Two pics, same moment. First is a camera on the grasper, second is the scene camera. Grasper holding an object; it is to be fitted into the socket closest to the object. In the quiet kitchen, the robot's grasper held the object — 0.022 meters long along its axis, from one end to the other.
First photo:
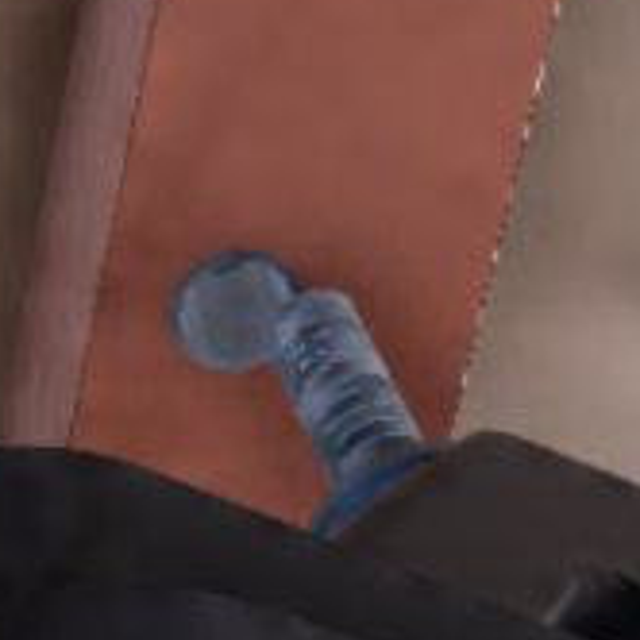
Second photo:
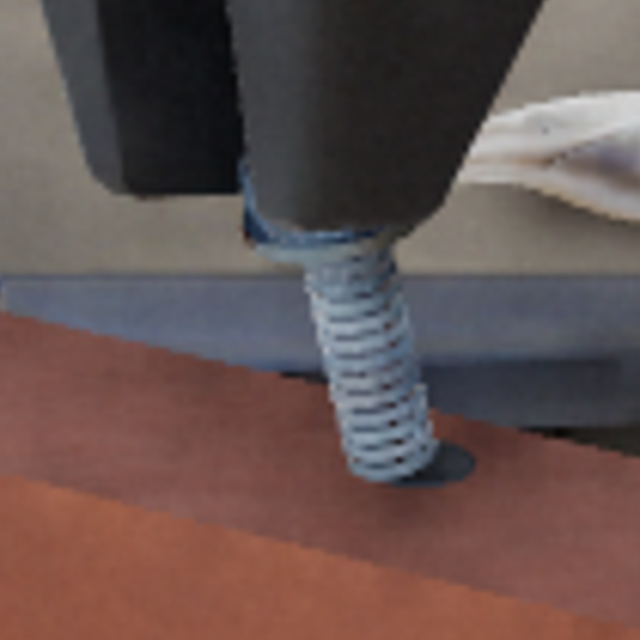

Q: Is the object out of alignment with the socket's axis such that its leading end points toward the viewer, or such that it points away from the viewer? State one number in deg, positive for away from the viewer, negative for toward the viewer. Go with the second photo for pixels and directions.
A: 6
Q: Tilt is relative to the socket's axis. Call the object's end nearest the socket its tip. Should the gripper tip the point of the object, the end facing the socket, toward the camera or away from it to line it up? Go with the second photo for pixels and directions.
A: Toward the camera
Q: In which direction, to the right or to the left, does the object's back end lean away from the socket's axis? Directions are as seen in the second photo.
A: left
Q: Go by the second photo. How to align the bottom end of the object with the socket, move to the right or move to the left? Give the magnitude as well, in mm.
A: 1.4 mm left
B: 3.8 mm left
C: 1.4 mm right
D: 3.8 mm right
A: C
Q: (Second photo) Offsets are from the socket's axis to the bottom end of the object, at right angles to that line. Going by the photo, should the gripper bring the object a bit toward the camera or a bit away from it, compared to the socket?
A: A bit away from the camera, 3.8 mm.
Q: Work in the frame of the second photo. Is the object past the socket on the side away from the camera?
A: No
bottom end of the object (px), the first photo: [310, 328]
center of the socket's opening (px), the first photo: [237, 310]
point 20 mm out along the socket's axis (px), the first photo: [289, 489]
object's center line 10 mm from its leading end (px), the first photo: [365, 439]
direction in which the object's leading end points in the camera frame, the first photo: [-0.36, -0.50, 0.79]
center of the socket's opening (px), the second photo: [413, 461]
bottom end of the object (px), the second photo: [391, 455]
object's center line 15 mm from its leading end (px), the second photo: [346, 247]
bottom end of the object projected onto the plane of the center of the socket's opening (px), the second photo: [390, 485]
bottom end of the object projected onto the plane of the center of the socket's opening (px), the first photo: [305, 311]
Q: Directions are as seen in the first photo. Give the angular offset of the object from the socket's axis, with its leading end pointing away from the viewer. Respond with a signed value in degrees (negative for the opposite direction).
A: -13
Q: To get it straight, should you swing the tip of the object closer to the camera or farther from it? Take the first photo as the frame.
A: farther
